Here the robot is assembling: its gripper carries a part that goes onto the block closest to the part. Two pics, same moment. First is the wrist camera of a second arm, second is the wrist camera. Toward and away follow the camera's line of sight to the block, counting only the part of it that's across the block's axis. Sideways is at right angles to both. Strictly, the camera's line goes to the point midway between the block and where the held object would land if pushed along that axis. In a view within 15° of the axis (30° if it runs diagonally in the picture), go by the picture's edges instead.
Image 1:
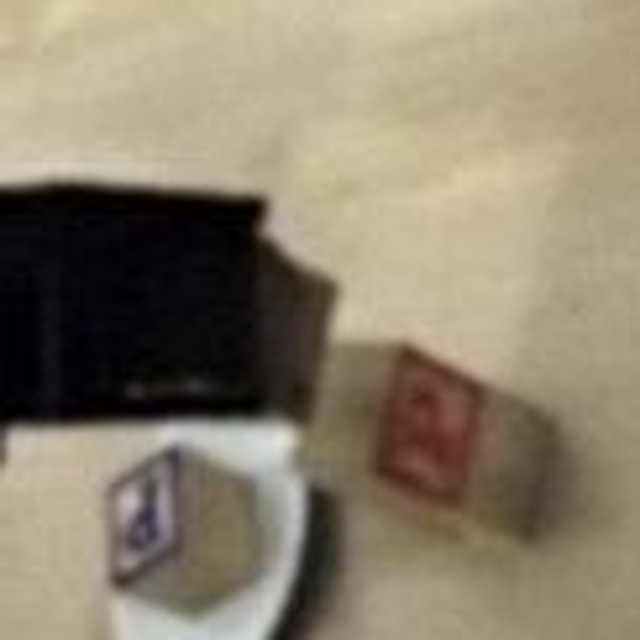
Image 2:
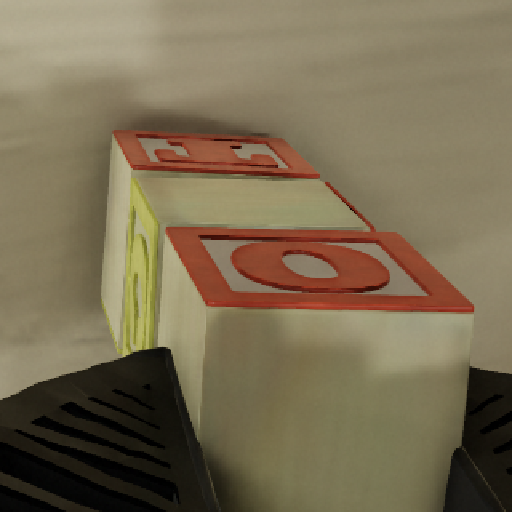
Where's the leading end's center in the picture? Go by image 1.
[281, 357]

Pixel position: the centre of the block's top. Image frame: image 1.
[343, 404]

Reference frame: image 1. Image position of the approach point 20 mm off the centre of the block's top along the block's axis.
[281, 373]

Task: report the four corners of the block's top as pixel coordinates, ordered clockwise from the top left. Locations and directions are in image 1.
[315, 340], [403, 338], [373, 473], [285, 469]

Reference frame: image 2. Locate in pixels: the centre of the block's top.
[260, 327]

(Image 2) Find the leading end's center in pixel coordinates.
[272, 344]

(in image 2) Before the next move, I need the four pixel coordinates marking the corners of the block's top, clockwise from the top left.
[156, 223], [376, 228], [361, 428], [146, 423]

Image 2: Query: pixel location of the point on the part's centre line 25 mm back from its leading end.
[321, 422]

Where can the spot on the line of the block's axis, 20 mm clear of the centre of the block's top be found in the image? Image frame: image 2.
[290, 375]

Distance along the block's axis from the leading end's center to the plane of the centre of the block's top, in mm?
19.1 mm

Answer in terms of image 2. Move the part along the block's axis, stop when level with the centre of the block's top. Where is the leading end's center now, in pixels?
[245, 300]

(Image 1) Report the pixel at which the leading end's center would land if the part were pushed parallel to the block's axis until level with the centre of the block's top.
[340, 387]

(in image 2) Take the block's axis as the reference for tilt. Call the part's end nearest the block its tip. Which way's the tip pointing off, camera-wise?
Toward the camera.

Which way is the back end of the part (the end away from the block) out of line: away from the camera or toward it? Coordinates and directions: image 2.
Away from the camera

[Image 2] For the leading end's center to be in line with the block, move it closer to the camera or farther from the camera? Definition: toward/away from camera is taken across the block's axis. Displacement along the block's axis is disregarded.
farther

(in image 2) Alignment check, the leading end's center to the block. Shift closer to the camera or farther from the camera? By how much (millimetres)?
farther, 4.4 mm

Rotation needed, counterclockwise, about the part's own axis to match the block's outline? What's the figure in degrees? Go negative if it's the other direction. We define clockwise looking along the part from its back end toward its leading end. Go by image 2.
0
